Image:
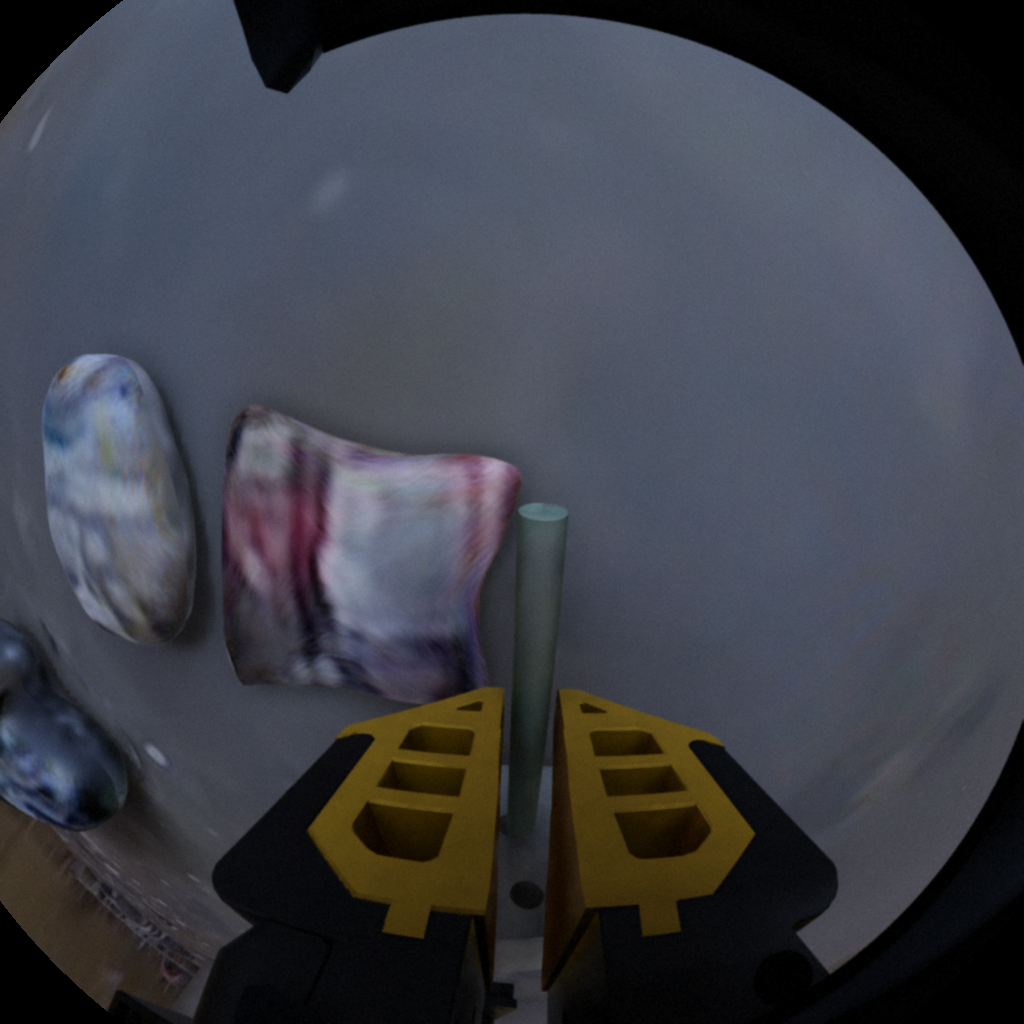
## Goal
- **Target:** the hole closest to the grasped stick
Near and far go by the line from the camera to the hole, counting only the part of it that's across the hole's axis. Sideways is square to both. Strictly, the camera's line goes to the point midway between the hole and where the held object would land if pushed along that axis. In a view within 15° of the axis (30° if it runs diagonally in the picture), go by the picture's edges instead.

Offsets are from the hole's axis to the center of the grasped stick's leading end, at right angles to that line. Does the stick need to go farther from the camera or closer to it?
Farther from the camera, by 5.6 mm.
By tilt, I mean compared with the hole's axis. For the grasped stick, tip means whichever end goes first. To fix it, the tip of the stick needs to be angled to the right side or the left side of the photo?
It needs to be angled to the left side.
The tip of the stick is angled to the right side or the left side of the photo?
It is angled to the right side.
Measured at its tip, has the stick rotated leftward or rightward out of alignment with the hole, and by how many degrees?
Rightward, 10.4°
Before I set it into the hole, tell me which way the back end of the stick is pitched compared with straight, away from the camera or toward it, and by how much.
Toward the camera by 9.9°
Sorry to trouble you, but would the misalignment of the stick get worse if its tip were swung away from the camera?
Yes
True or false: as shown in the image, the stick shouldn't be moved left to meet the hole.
False
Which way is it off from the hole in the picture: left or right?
Right
